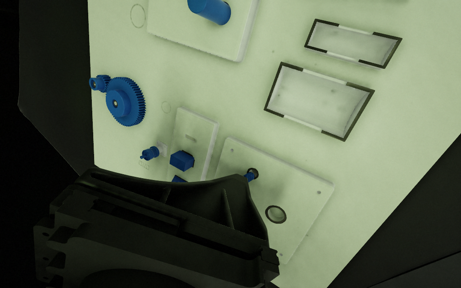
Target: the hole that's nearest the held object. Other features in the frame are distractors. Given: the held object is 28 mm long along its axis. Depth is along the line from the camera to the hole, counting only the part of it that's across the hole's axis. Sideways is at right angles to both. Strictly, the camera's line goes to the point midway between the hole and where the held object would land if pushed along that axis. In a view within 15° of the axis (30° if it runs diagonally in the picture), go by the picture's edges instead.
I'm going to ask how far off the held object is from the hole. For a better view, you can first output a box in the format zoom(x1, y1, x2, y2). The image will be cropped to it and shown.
zoom(210, 120, 310, 220)
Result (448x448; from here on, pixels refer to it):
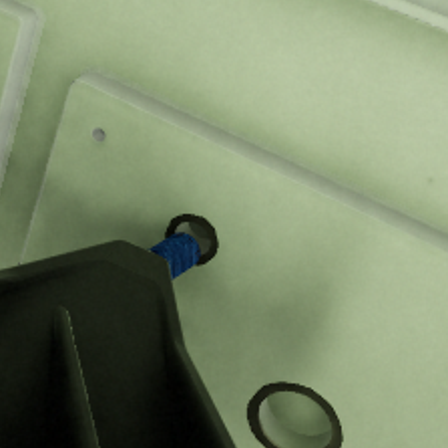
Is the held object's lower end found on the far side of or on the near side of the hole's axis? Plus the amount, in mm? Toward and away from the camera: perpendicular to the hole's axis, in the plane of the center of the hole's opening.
3 mm to the far side
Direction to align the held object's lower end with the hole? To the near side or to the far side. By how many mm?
3 mm to the near side
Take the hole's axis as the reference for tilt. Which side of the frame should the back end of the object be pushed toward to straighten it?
Right
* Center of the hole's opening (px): [191, 239]
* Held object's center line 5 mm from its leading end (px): [173, 256]
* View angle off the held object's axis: 35°
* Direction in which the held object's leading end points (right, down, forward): [0.57, -0.18, 0.80]
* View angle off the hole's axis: 33°
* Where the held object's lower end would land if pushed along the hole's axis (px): [185, 247]
